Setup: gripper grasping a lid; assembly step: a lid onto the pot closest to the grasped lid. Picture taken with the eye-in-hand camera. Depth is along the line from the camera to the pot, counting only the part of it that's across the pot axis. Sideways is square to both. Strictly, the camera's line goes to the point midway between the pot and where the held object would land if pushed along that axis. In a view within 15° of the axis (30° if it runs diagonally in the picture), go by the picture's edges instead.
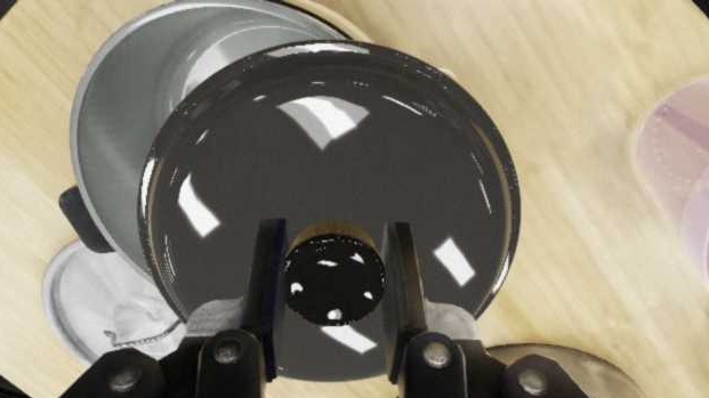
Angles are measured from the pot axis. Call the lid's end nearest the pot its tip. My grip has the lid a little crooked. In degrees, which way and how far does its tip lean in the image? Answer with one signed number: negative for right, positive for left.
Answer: 5°

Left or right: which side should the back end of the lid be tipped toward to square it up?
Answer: Left

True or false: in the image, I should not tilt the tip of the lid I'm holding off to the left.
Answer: True

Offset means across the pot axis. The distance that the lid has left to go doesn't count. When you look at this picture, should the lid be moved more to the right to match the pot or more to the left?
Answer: left

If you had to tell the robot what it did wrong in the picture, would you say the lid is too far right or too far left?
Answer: I'd say it's too far right.

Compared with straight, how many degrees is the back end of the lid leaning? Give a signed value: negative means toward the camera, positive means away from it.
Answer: -6°

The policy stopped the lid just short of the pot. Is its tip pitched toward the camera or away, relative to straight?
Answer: Its tip is pitched away from the camera.
